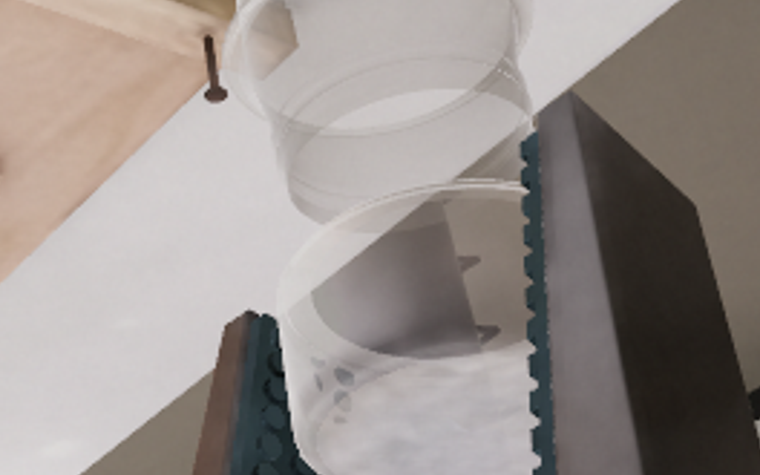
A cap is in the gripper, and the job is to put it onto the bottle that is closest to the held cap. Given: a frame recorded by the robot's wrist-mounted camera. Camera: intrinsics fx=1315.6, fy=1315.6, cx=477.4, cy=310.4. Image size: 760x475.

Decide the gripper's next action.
Swing the cap's back end 6° right and 8° to the far side, pivoting on its leading end. Move the cap 1.0 mm left. Then push it straight on.
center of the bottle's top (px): (408, 146)
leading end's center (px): (452, 285)
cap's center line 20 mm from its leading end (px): (472, 431)
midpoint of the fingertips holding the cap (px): (448, 279)
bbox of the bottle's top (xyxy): [279, 64, 533, 216]
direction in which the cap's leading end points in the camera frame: [-0.12, -0.83, 0.54]
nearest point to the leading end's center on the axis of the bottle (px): (445, 288)
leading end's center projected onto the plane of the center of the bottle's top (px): (415, 143)
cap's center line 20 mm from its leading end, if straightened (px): (493, 437)
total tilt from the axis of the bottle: 10°
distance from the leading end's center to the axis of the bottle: 1.0 mm
